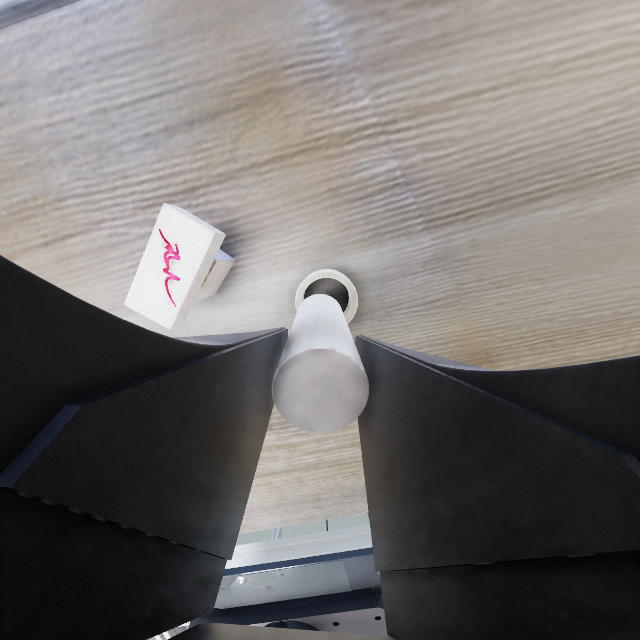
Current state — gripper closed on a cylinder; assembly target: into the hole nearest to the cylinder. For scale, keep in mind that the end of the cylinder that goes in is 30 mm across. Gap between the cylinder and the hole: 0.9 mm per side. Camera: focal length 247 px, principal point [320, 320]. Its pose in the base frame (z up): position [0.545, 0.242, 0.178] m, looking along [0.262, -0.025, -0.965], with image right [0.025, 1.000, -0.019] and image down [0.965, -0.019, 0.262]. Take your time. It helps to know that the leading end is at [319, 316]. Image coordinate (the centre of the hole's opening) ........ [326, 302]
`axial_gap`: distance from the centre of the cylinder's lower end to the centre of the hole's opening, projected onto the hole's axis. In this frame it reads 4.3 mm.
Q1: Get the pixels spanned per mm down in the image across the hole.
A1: 1.5

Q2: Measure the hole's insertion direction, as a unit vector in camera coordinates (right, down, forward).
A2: [0.02, -0.26, 0.96]

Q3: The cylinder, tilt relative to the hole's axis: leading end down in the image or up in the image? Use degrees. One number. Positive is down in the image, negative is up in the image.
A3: -1

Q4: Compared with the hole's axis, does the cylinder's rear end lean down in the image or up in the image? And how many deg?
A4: Down, 1 degree

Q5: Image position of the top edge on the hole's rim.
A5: [326, 276]

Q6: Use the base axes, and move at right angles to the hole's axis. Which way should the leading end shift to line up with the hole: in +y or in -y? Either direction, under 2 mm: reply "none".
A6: +y

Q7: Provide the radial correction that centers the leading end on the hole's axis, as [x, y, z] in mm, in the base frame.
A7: [-8.4, 4.5, 0.0]

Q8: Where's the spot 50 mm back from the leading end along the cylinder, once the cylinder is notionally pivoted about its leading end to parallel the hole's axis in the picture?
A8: [317, 343]

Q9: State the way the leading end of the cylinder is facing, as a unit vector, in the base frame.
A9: [-0.01, -0.02, -1.00]

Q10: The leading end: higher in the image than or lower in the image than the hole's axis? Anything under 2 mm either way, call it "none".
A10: Lower

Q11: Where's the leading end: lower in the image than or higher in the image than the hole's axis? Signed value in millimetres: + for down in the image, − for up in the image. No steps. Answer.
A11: 8.5

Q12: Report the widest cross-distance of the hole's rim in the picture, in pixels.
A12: 50 px

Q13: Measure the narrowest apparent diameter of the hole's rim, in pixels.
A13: 49 px

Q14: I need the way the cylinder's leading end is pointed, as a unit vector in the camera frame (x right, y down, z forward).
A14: [0.00, -0.27, 0.96]

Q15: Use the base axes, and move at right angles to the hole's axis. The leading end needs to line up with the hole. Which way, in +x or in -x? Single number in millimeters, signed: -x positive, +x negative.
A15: 8.4

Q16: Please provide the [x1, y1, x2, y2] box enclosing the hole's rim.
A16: [301, 277, 351, 326]

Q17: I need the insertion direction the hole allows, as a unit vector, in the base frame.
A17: [0.00, 0.00, -1.00]
